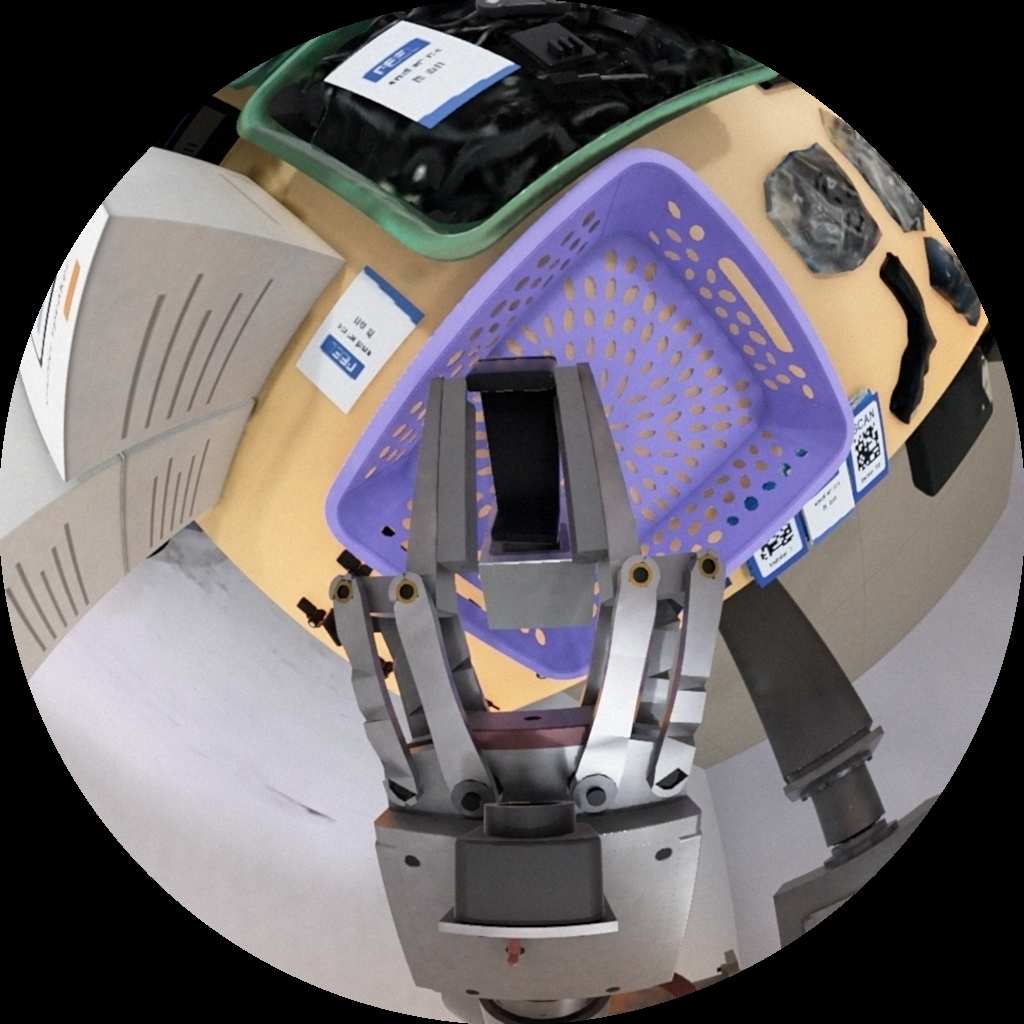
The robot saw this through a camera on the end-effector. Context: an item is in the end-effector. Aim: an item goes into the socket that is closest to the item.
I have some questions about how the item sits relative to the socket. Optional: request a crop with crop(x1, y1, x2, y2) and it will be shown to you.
crop(350, 300, 690, 640)
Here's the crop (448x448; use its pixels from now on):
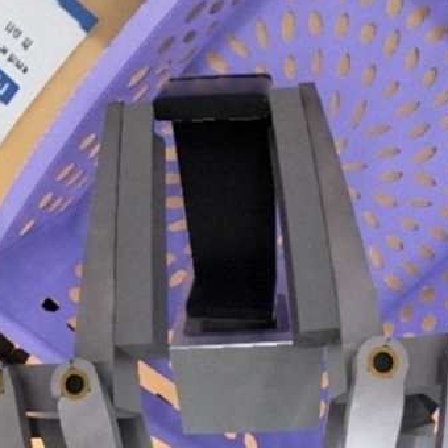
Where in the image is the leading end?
[233, 300]
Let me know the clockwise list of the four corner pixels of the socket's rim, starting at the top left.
[197, 300], [276, 296], [280, 328], [192, 333]
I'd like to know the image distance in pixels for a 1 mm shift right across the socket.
2.7
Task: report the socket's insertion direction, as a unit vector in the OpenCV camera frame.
[0.09, 0.89, 0.45]
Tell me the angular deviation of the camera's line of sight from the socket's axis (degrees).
58.6
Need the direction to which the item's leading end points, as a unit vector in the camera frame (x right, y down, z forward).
[0.09, 0.77, 0.63]
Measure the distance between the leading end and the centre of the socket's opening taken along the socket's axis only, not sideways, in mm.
8
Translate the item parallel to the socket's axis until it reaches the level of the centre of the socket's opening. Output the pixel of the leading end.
[235, 321]
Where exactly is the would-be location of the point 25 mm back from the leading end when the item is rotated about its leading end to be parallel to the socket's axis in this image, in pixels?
[228, 234]
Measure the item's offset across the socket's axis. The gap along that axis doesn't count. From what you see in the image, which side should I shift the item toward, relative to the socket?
The right
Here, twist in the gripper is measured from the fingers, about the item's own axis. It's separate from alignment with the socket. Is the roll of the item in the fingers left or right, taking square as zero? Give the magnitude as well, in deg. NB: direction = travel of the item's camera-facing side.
8.8° left
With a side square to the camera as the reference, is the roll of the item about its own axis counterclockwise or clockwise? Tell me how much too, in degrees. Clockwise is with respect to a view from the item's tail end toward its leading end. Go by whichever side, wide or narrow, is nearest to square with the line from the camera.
10.3° clockwise
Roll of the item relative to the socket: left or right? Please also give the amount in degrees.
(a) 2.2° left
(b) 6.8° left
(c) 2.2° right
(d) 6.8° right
b
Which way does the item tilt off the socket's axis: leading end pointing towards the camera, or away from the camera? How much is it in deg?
12.4° away
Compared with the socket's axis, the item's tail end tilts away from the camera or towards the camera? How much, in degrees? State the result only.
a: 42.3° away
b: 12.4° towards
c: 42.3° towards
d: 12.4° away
b
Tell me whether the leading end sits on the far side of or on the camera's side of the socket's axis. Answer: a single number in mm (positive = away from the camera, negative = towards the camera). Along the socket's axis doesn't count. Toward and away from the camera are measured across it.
-5
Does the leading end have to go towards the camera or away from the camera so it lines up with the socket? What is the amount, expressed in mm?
5 mm away
